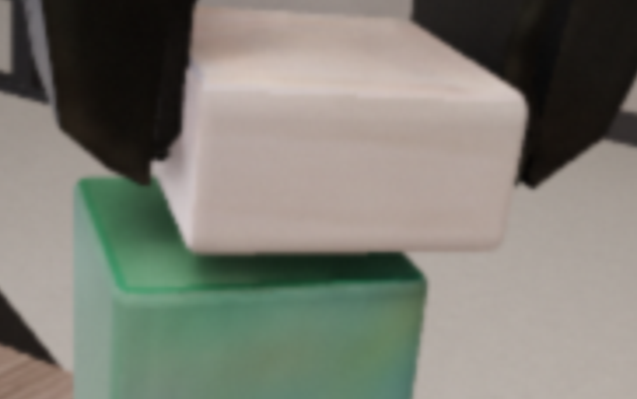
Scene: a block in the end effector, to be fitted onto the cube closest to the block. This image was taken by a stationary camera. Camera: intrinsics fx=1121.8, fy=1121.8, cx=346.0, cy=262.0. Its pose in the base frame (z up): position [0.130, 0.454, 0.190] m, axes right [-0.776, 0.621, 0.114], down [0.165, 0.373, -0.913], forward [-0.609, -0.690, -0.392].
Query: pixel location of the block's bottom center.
[307, 196]
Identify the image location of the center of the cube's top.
[242, 223]
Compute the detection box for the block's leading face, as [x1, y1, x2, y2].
[138, 143, 504, 261]
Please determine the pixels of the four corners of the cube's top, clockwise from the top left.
[69, 172], [333, 171], [439, 280], [115, 295]
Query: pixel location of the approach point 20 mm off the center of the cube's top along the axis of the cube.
[259, 20]
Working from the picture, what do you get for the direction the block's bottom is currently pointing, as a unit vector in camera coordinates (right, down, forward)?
[-0.12, 0.91, 0.39]
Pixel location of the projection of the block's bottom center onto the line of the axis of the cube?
[244, 195]
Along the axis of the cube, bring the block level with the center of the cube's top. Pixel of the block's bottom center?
[304, 223]
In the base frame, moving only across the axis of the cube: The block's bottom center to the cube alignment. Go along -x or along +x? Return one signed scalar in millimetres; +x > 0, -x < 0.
5.8
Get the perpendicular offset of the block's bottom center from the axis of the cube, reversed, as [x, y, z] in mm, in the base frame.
[5.8, -2.6, 0.0]
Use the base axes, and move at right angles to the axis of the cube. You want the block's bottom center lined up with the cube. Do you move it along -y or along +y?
-y
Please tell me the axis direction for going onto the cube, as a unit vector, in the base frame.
[0.00, 0.00, -1.00]
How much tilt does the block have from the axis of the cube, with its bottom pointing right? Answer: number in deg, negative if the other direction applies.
-0.6
